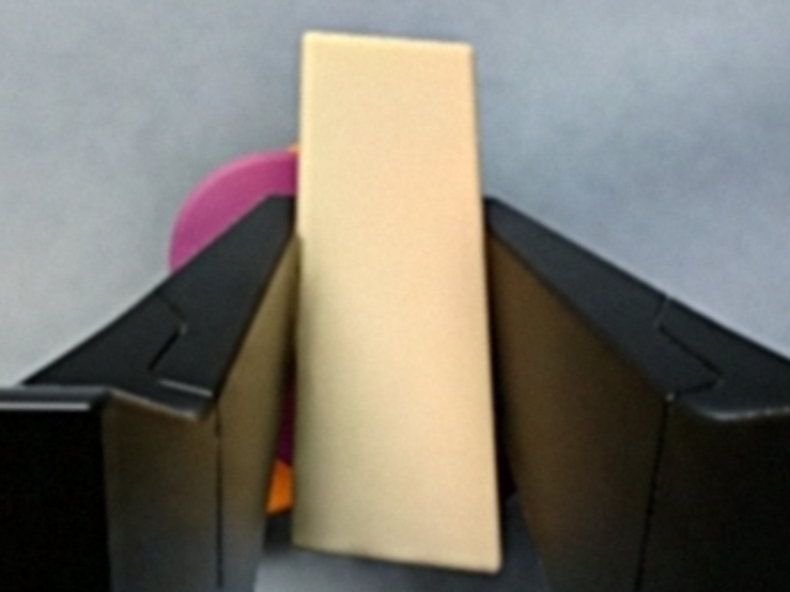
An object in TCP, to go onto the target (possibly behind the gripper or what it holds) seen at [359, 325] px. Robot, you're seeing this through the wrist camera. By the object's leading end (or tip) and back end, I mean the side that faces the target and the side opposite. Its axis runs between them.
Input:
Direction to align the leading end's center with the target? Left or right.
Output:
Left
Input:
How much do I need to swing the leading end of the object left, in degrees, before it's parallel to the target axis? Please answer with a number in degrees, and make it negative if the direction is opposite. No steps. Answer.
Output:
1.0
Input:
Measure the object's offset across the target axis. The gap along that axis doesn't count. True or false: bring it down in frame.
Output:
True
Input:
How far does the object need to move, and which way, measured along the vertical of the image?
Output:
6.8 mm toward the bottom
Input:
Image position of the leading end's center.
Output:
(375, 275)
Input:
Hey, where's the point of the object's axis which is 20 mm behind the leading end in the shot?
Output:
(392, 279)
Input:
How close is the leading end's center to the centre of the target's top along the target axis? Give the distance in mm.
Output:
Unclear from nearly end-on: probably 0 to 11 mm. A look from the side would help.
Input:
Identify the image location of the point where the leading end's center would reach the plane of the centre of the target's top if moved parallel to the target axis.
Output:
(374, 275)
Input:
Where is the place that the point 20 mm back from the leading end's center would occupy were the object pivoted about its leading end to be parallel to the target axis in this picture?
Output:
(395, 282)
